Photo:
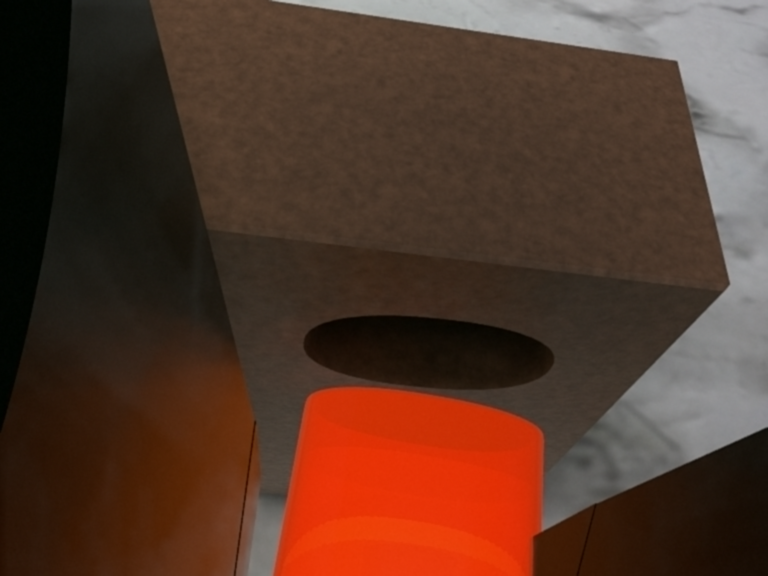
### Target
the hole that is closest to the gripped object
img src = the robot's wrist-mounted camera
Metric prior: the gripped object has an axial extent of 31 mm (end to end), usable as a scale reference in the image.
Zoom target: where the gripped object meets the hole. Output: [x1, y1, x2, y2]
[200, 156, 620, 576]
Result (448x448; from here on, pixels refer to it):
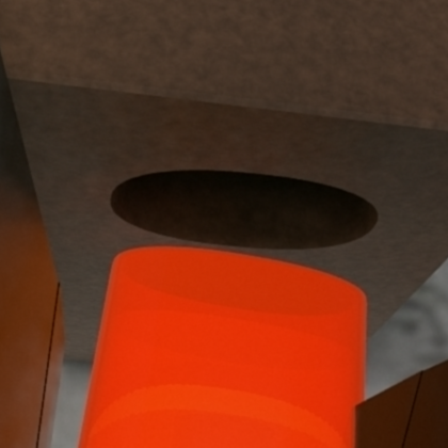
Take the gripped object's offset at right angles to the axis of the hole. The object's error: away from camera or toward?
Away from the camera.
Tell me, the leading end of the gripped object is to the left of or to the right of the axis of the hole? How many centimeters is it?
0.0 cm
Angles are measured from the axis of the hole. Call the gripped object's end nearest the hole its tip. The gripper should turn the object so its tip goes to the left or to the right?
So the tip goes to the left.
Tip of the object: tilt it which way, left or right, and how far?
5° to the left
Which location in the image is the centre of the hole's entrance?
[244, 212]
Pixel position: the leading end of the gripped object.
[239, 283]
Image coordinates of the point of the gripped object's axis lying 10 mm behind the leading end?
[228, 380]
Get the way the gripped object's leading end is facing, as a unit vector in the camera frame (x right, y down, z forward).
[0.13, -0.84, 0.53]
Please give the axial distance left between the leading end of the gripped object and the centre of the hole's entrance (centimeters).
0.7
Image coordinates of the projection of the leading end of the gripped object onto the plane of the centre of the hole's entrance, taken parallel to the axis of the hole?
[240, 226]
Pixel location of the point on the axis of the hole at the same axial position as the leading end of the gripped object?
[243, 271]
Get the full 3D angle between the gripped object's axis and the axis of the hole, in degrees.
5
